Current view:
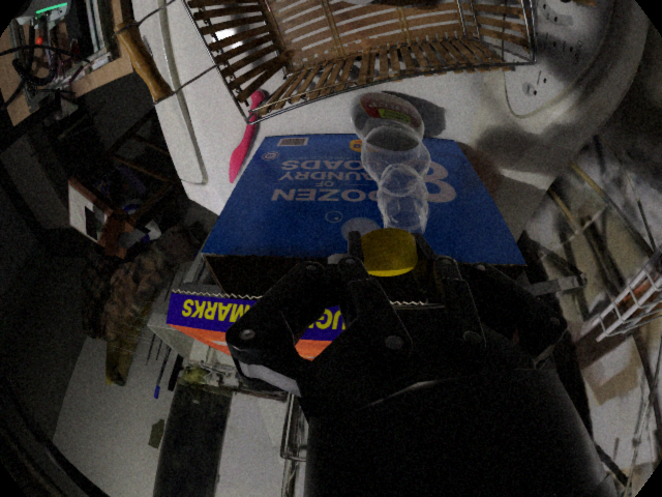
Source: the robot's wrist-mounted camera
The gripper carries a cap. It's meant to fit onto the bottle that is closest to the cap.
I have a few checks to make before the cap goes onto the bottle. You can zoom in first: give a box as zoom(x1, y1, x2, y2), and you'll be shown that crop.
zoom(310, 150, 470, 310)
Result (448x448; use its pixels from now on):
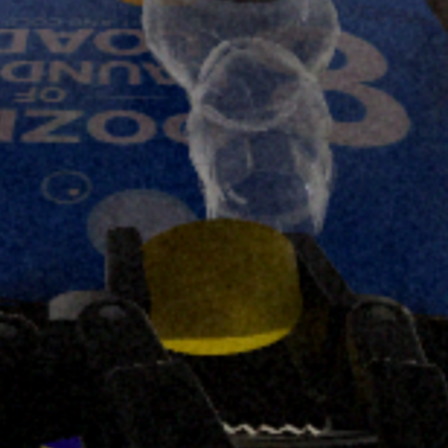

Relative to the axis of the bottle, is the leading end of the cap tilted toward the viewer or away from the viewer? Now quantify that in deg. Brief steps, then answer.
If it were straight, the cap would be seen about 46° from end-on
It's seen about 60° from end-on
Its tail end leans 60 - 46 = 14° away from the viewer, so its leading end points toward the viewer
So: Toward, 14 degrees

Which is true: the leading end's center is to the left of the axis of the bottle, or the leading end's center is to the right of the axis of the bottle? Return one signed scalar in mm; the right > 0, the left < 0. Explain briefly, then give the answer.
Leading end at x=214, y=260, bottle at x=268, y=214
Gap along the axis ≈ 19.3 mm
Pushed straight on, it lands at x=209, y=201
Its miss has a component of 56.9 px to the left
Scale that way ≈ 4.19 px/mm
Offset = 56.9 / 4.19 = 13.6 mm
So: -13.6

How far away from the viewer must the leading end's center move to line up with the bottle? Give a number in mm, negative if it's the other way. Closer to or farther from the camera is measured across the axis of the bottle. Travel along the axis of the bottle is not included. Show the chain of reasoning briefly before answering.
Leading end at x=214, y=260, bottle at x=268, y=214
Gap along the axis ≈ 19.3 mm
Pushed straight on, it lands at x=209, y=201
Its miss has a component of 20.4 px toward the viewer
Scale that way ≈ 3.11 px/mm
Offset = 20.4 / 3.11 = 6.6 mm
So: 6.6

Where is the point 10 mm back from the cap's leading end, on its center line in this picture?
x=218, y=301

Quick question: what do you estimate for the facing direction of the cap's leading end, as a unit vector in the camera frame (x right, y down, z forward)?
[0.01, -0.87, 0.49]

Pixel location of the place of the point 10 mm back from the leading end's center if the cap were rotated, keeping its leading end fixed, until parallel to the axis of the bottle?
x=217, y=295
